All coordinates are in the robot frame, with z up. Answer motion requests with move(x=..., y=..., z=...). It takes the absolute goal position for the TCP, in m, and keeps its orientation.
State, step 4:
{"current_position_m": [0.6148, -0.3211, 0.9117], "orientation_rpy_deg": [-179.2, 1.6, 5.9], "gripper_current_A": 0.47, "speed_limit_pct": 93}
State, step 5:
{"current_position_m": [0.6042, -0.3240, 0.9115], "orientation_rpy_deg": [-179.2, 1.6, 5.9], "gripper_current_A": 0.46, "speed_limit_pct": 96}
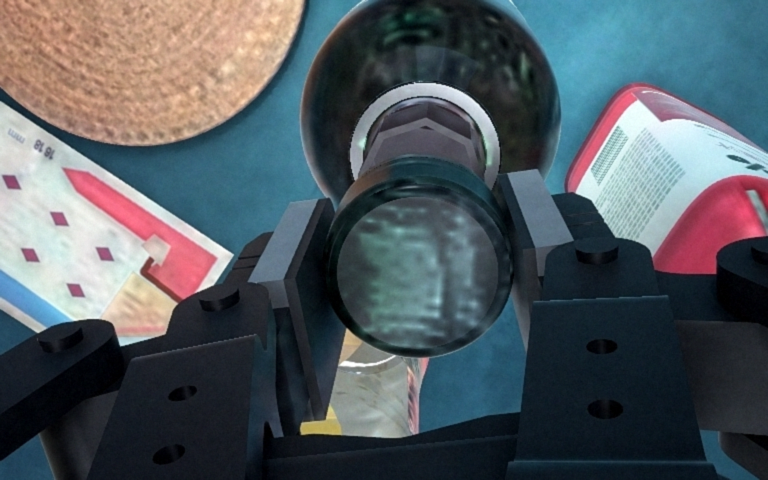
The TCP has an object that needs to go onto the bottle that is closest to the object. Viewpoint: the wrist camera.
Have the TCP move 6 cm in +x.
move(x=0.6642, y=-0.3240, z=0.9115)
